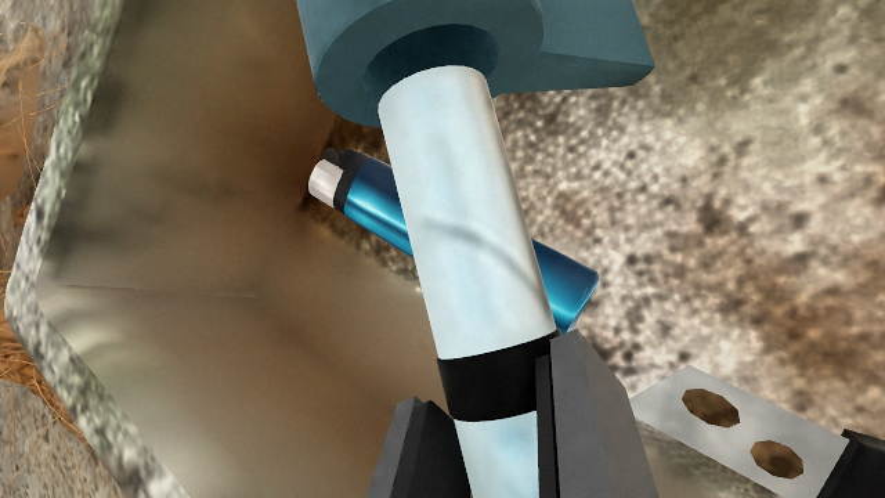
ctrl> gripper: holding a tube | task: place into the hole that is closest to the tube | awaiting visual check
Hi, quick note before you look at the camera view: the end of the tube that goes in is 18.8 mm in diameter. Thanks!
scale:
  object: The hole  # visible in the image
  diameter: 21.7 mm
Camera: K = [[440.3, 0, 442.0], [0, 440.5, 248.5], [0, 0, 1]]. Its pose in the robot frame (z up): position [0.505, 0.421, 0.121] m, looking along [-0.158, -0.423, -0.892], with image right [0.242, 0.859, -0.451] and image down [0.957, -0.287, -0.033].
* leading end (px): [432, 97]
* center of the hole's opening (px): [432, 72]
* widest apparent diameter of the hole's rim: 142 px
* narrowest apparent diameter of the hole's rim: 78 px
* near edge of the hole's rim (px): [421, 28]
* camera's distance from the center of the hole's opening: 7.4 cm
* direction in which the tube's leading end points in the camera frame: [-0.25, -0.96, 0.12]
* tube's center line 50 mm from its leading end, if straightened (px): [510, 394]
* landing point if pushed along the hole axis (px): [430, 92]
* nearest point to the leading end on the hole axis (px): [433, 77]
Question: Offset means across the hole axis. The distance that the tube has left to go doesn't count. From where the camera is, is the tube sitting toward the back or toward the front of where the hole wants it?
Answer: back
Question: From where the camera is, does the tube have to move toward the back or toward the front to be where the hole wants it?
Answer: front
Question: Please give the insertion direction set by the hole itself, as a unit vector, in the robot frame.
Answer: [-1.00, 0.00, 0.00]
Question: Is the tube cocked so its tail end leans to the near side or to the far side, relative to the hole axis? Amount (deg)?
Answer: far side, 1.9 degrees
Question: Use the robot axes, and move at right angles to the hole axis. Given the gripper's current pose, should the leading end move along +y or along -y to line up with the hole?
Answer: +y
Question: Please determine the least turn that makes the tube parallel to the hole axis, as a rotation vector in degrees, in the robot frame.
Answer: [0, -2, 0]
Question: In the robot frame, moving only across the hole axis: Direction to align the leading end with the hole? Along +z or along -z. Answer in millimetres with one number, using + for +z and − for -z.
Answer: +5.1
